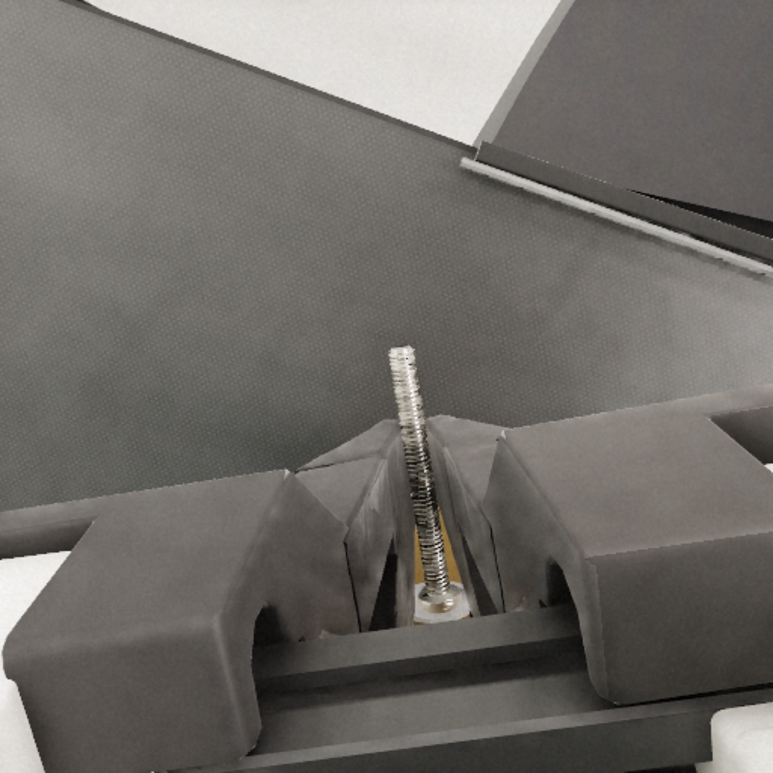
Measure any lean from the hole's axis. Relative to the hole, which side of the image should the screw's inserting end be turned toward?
Left

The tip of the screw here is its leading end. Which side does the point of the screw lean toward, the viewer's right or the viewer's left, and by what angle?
The viewer's right, 4°

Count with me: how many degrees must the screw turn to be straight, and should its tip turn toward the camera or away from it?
5 degrees, away from the camera.

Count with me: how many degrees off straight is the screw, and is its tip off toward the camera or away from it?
5 degrees, toward the camera.

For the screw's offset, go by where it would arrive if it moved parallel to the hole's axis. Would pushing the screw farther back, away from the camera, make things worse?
No

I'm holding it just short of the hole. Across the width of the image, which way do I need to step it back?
To the left.

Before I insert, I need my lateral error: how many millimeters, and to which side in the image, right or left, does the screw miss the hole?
1 mm, right
